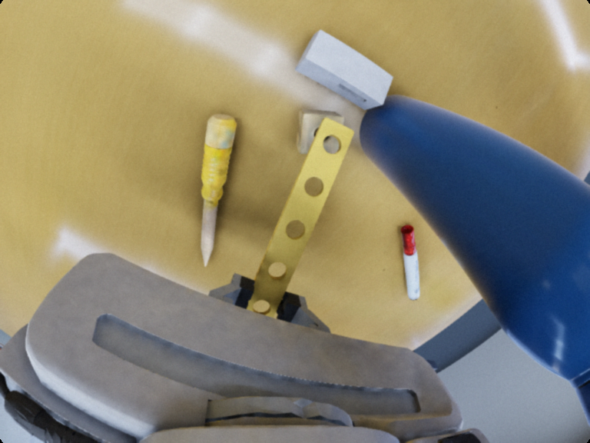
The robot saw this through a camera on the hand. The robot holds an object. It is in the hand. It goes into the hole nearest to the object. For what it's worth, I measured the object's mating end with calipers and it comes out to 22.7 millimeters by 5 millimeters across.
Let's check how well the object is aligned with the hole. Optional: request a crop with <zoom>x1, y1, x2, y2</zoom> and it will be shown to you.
<zoom>240, 30, 480, 270</zoom>
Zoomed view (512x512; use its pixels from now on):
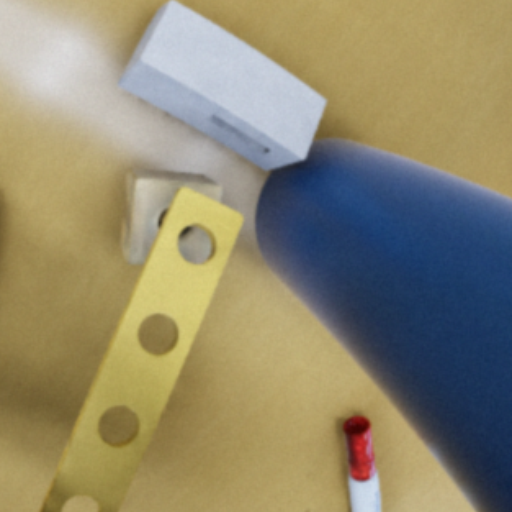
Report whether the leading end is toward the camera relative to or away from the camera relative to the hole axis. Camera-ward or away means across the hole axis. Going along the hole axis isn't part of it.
toward
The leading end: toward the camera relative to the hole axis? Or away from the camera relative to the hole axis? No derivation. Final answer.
toward
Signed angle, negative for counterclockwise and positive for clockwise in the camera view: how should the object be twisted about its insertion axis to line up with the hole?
7°
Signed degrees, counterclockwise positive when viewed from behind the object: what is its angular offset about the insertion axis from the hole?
+7
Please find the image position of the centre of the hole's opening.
[239, 134]
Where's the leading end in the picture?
[212, 200]
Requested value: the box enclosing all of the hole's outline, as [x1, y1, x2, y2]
[206, 114, 271, 154]
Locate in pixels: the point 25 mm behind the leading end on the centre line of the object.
[181, 271]
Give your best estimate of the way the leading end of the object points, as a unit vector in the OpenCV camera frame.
[0.40, -0.91, -0.09]
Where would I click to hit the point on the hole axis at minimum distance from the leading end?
[209, 205]
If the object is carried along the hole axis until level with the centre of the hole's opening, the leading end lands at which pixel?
[243, 127]
